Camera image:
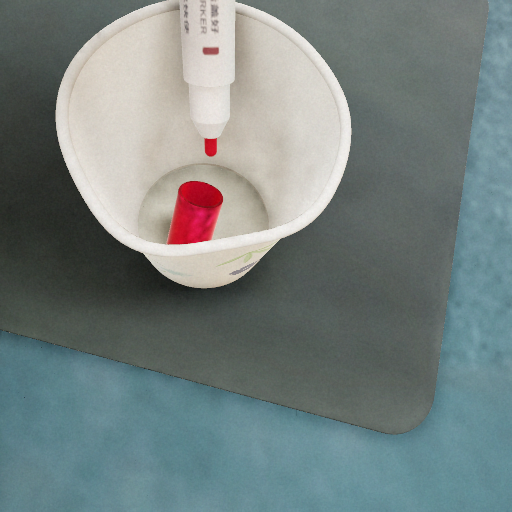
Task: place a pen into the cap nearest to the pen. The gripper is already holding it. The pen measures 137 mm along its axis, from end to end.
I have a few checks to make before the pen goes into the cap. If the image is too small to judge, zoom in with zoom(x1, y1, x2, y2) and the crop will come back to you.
zoom(120, 30, 320, 230)
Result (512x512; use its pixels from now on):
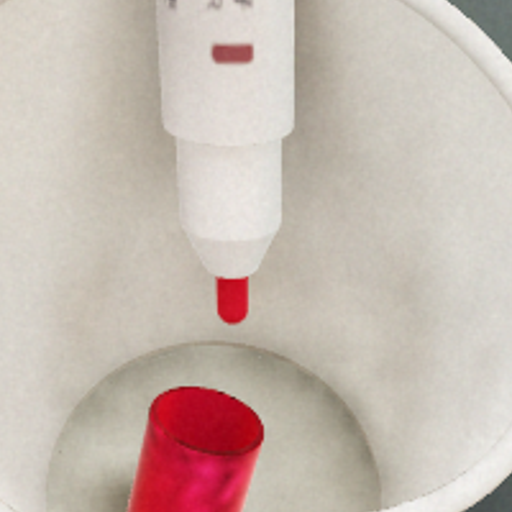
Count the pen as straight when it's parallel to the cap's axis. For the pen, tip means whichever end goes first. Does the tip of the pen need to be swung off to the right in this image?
No.
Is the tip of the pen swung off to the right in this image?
Yes.
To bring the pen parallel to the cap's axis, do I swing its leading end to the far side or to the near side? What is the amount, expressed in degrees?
2 degrees to the far side
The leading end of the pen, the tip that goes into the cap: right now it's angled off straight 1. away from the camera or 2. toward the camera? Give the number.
2
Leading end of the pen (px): [232, 321]
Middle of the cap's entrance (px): [208, 419]
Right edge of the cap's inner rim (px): [257, 432]
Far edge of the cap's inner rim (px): [215, 392]
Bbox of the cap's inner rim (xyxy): [157, 389, 257, 450]
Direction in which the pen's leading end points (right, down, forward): [-0.04, 0.78, 0.63]
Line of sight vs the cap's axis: 56 degrees
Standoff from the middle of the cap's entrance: 0.015 m
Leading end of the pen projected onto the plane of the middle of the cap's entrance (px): [207, 418]
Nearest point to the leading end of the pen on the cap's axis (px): [233, 322]
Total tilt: 14 degrees
